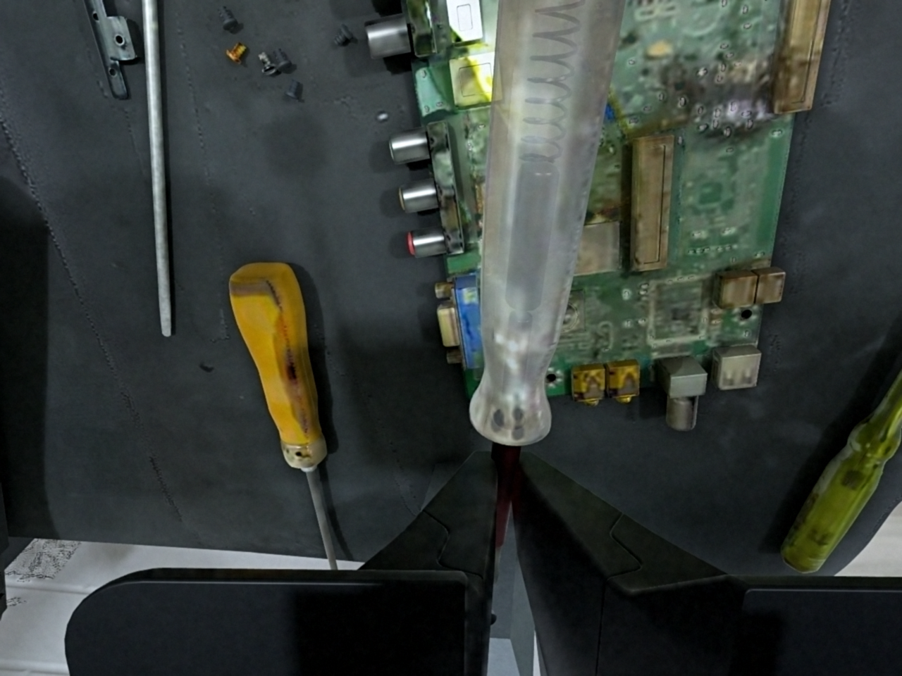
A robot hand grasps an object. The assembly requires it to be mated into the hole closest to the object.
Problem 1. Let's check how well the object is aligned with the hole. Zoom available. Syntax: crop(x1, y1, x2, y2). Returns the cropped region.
crop(380, 450, 570, 640)
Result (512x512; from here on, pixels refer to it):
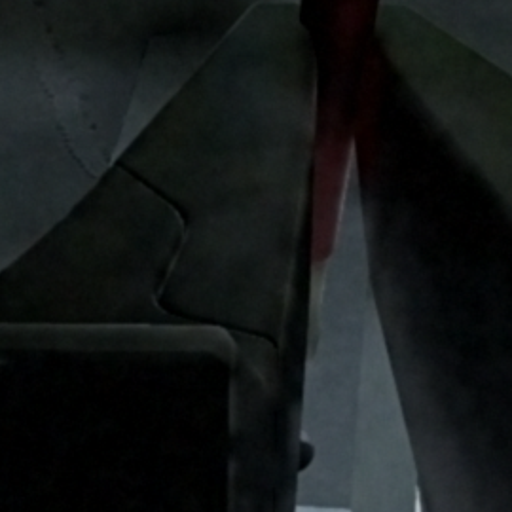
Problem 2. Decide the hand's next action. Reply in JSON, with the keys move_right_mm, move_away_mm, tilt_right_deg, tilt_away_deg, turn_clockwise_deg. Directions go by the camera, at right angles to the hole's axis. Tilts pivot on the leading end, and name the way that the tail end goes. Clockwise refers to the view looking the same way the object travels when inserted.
{"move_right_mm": -3.4, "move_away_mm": 0.7, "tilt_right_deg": -10, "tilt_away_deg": 14, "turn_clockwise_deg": 0}
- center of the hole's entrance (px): (286, 450)
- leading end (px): (296, 364)
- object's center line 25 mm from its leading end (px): (312, 235)
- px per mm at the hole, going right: 9.4
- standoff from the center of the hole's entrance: 14 mm
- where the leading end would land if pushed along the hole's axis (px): (318, 446)
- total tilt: 17°
